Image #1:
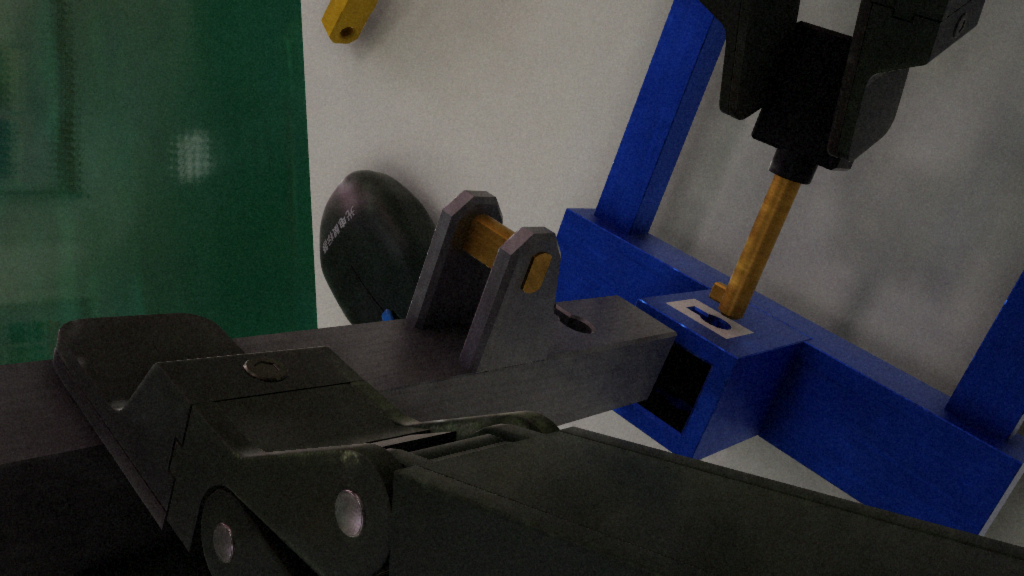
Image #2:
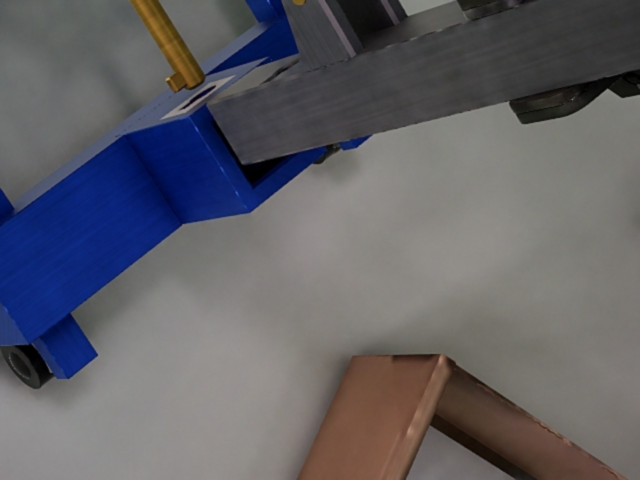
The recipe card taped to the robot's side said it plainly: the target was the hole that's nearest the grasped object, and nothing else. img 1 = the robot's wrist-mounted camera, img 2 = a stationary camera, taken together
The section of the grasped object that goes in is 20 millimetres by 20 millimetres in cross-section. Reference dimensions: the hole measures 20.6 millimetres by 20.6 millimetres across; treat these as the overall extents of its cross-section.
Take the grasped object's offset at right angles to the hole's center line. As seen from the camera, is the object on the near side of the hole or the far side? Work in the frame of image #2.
near
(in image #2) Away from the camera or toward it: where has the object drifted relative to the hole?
Toward it
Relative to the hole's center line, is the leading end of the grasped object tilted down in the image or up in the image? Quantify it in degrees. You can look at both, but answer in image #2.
1 deg down
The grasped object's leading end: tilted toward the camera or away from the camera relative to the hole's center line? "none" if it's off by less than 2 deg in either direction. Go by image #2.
none
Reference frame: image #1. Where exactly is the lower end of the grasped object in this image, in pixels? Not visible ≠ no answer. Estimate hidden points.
(632, 346)
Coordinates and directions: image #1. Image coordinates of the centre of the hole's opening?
(662, 380)
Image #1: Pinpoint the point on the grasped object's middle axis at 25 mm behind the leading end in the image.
(574, 358)
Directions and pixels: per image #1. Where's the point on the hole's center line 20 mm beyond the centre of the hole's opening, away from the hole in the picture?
(619, 391)
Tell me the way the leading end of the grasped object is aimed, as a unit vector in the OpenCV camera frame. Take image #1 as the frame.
[0.64, -0.06, 0.76]
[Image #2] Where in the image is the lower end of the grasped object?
(249, 116)
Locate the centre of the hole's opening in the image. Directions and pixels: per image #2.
(259, 134)
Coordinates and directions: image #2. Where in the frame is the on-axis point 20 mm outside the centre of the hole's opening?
(296, 125)
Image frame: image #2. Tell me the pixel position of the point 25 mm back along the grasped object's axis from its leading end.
(296, 102)
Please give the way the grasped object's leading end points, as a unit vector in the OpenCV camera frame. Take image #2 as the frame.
[-0.53, 0.09, 0.85]
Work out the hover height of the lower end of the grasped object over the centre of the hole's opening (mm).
11.1
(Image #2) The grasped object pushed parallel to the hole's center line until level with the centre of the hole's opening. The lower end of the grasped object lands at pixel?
(229, 121)
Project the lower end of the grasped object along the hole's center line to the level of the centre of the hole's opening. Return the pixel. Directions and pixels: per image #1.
(655, 342)
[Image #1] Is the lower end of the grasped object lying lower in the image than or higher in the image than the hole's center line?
higher
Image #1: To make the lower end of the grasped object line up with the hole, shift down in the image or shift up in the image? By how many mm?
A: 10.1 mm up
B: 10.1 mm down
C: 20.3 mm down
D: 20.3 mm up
B
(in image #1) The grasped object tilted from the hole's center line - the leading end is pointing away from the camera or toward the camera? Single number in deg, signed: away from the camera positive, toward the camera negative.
1
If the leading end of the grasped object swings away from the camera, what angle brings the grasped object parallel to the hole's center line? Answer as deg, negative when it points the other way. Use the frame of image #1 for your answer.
-1
